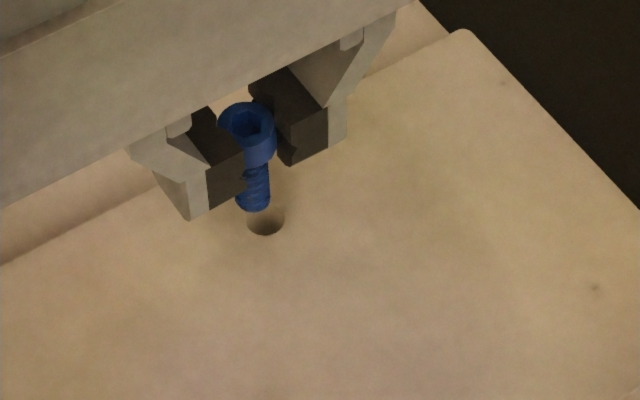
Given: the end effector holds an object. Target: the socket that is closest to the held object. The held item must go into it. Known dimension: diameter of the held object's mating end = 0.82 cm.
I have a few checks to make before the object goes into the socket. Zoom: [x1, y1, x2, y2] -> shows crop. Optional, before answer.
[160, 120, 330, 290]
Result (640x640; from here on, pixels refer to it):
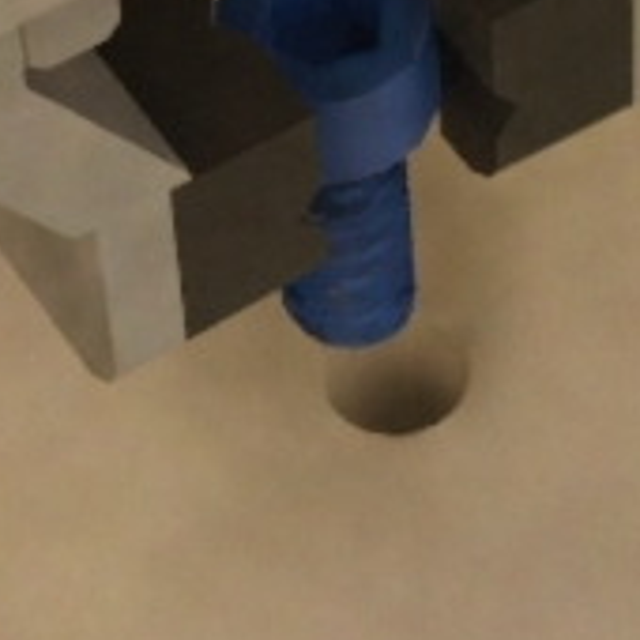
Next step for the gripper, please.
Shift the object 2.5 mm to the right and 1.3 mm further from the camera. Then slide it straight in.
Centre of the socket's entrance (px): (395, 370)
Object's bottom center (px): (349, 295)
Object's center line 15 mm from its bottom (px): (333, 150)
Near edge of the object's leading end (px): (352, 351)
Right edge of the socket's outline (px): (467, 365)
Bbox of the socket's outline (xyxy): [323, 311, 467, 431]
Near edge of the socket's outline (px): (399, 431)
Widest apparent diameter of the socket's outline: 144 px
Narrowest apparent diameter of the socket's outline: 119 px
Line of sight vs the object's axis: 35.1°
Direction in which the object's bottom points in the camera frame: [0.03, 0.57, 0.82]
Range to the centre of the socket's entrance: 35.5 cm
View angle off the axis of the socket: 34.1°
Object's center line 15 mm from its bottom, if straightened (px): (338, 150)
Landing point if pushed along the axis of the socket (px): (356, 391)
